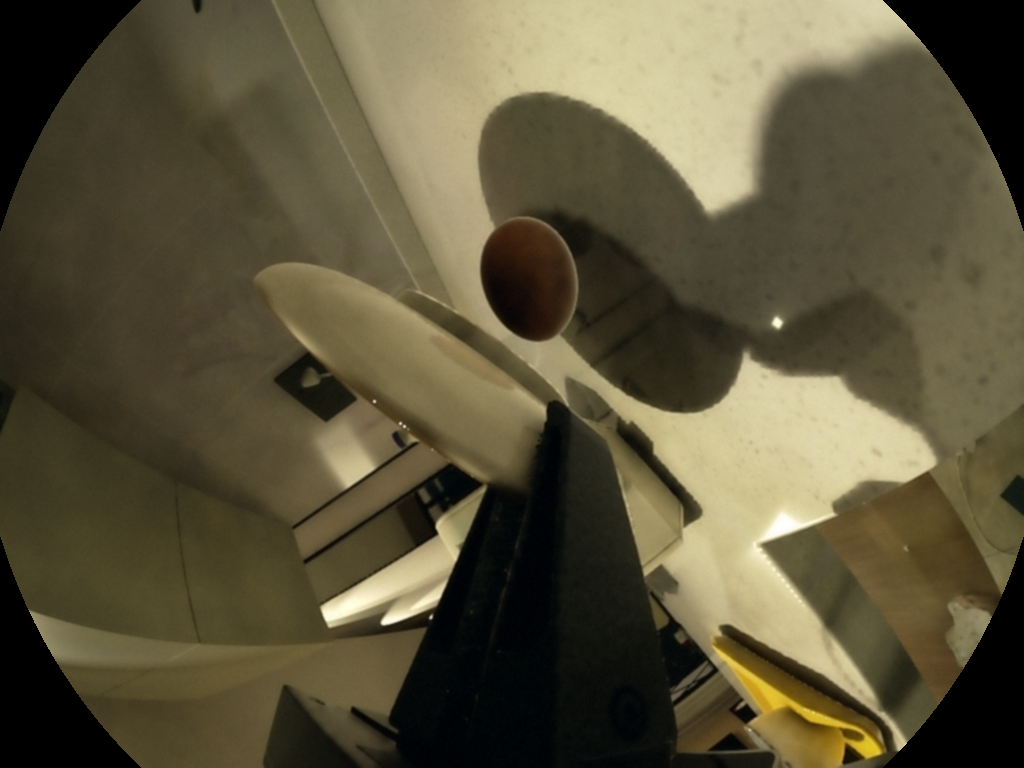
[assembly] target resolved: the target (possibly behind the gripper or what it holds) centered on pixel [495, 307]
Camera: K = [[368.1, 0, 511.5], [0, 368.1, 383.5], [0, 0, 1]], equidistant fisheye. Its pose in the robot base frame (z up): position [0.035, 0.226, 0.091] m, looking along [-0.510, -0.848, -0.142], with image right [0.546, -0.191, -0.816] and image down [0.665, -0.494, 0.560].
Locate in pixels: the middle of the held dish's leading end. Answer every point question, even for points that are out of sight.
x=486, y=353
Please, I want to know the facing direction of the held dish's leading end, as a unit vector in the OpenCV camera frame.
[0.58, -0.81, 0.12]
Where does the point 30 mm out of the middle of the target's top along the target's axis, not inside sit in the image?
x=437, y=344
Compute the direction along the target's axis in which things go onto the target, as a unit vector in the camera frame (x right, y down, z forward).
[0.82, -0.56, 0.14]
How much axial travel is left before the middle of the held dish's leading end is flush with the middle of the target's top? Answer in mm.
14.8 mm
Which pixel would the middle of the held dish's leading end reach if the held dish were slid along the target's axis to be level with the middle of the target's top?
x=514, y=335
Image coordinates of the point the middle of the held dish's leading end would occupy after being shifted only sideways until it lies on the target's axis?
x=466, y=325
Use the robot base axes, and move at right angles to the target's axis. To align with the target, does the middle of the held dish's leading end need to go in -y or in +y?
+y
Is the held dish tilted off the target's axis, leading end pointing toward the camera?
no
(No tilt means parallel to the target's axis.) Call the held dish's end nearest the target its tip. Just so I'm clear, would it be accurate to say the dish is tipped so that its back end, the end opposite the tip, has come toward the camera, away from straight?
Yes
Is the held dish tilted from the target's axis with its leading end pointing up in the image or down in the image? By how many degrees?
up, 20°
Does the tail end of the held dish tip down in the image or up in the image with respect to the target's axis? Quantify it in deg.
down, 20°
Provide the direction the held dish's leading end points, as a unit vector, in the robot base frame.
[-0.28, 0.19, -0.94]
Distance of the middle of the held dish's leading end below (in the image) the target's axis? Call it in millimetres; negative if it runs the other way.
14.8
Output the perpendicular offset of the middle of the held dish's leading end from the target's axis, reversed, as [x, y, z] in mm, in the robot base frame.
[-12.4, 8.2, 0.0]
